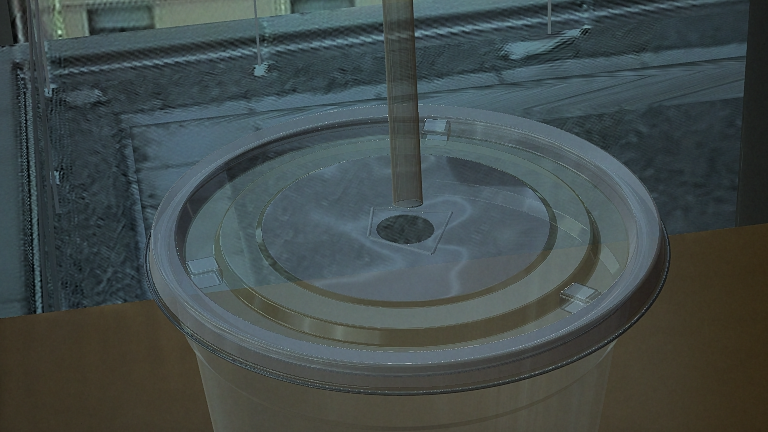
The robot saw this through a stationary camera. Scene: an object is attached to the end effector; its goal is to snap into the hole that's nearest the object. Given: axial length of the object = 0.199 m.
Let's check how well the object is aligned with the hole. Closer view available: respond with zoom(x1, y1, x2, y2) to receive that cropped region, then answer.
zoom(270, 30, 550, 310)
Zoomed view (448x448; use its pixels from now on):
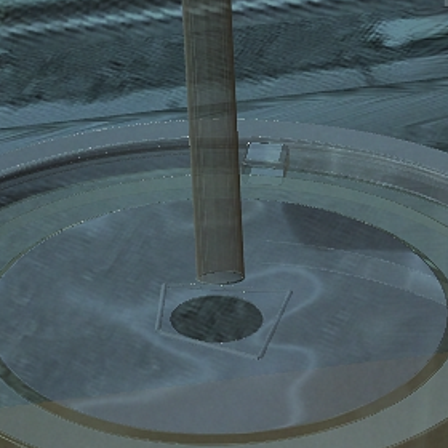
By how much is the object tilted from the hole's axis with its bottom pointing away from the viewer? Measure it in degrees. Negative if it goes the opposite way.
-14
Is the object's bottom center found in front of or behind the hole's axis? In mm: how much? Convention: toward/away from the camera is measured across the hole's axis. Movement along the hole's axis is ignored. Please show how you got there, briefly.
Bottom at (220, 278), hole at (229, 315)
Gap along the axis ≈ 2.8 mm
Pushed straight in, it lands at (221, 298)
Its miss has a component of 16.8 px away from the viewer
Scale that way ≈ 4.15 px/mm
Offset = 16.8 / 4.15 = 4.0 mm
Answer: 4.0 mm behind
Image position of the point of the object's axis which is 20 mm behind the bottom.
(212, 118)
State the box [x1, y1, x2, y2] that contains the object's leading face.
[196, 271, 245, 285]
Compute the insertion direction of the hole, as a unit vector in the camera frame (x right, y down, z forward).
[0.04, 0.86, 0.50]
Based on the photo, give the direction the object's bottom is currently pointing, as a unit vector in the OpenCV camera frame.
[0.05, 0.96, 0.28]
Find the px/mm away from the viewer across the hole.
4.2
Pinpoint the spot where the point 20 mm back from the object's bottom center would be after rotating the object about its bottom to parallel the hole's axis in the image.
(215, 132)
